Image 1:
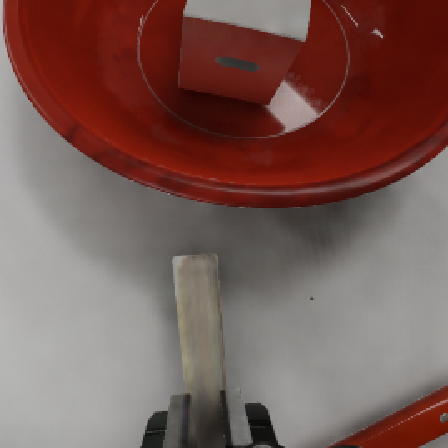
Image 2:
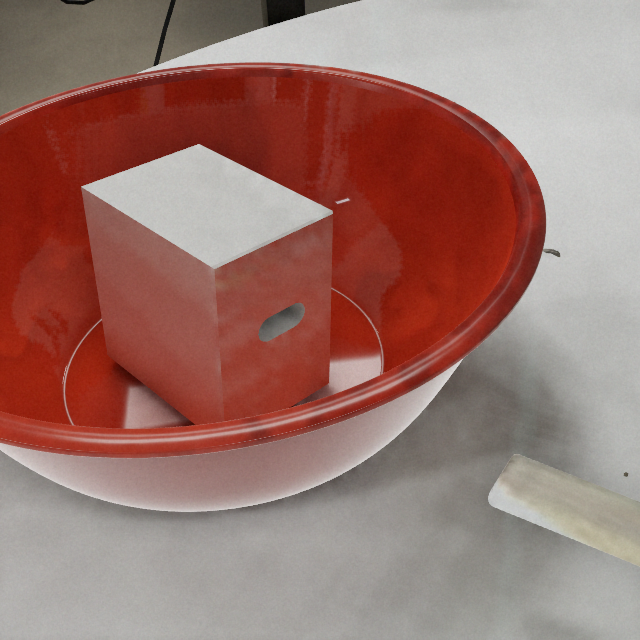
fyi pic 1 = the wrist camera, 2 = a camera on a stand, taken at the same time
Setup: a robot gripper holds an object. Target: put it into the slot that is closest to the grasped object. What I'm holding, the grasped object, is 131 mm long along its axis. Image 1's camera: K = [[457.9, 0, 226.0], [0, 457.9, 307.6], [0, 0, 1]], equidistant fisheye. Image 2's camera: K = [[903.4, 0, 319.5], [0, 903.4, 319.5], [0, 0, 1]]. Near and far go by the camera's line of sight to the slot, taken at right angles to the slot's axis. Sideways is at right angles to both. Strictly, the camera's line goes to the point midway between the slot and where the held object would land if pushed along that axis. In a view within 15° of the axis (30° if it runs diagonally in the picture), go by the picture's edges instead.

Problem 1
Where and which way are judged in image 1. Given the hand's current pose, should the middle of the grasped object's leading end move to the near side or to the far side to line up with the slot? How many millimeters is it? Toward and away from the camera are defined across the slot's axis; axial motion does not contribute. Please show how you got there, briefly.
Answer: Image 1: leading end at (194, 255), slot at (237, 63)
Image 2: leading end at (499, 477), slot at (282, 322)
Let g be the gap along the axis, d the offset away from image 1's camera, and s the offset to the right in image 1
s ≈ -2.5 mm
In image 1 it looks 58.1 mm out along the axis: 0.87 g + 0.49 d = 58.1
In image 2 it looks 3.0 mm across the axis (down is positive): 0.64 d - 0.77 s = 3.0
Solving: g = 65.8 mm, d = 1.7 mm
So: 1.7 mm to the near side
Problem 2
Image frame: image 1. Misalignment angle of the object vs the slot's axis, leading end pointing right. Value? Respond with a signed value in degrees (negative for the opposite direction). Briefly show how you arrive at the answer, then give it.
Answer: Leading end at (194, 255)
50 mm back along its center line: (209, 414)
If it were straight, that would be at (168, 413)
The difference has a component of 39.8 px right
At about 3.19 px/mm, that's 39.8 / 3.19 = 12.5 mm
Its back end leans asin(12.5 / 50) = 14° that way, so its leading end points left
So: -14
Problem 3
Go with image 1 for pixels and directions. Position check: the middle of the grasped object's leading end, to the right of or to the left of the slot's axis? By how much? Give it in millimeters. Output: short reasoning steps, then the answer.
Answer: Leading end at (194, 255), slot at (237, 63)
Gap along the axis ≈ 65.7 mm
Pushed straight in, it lands at (229, 64)
Its miss has a component of 7.6 px left
Scale that way ≈ 3.01 px/mm
Offset = 7.6 / 3.01 = 2.5 mm
So: 2.5 mm left
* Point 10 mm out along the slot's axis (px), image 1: (232, 89)
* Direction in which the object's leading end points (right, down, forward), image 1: [-0.09, -1.00, -0.04]
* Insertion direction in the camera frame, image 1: [0.16, -0.99, -0.02]
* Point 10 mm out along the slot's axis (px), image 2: (311, 340)
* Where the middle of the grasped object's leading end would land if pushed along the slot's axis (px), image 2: (274, 332)
